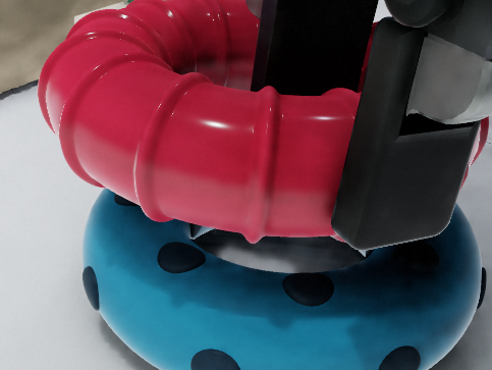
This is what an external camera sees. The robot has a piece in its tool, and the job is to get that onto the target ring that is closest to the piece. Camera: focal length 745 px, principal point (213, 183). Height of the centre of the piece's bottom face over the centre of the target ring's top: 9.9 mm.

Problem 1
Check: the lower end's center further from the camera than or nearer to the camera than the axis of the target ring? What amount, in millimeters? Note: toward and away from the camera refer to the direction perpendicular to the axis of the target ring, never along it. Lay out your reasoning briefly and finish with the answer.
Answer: Lower end at (254, 155), target ring at (283, 191)
Gap along the axis ≈ 9.9 mm
Pushed straight on, it lands at (251, 192)
Its miss has a component of 3.9 px nearer to the camera
Scale that way ≈ 2.09 px/mm
Offset = 3.9 / 2.09 = 1.9 mm
Final answer: nearer, 1.9 mm

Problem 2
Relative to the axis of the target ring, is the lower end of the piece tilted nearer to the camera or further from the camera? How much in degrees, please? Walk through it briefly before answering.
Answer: If it were straight, the piece would be seen about 63° from end-on
It's seen about 65° from end-on
Its back end leans 65 - 63 = 2° further from the camera, so its lower end points nearer to the camera
Final answer: nearer, 2 degrees

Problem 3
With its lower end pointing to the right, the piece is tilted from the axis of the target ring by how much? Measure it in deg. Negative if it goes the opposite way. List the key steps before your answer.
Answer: Lower end at (254, 155)
10 mm back along its center line: (259, 116)
If it were straight, that would be at (257, 116)
The difference has a component of 2.2 px to the right
At about 4.43 px/mm, that's 2.2 / 4.43 = 0.5 mm
Its back end leans asin(0.5 / 10) = 3° that way, so its lower end points to the left
Final answer: -3
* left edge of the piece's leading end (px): (81, 134)
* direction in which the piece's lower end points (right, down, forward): [-0.09, 0.88, 0.46]
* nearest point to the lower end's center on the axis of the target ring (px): (286, 154)
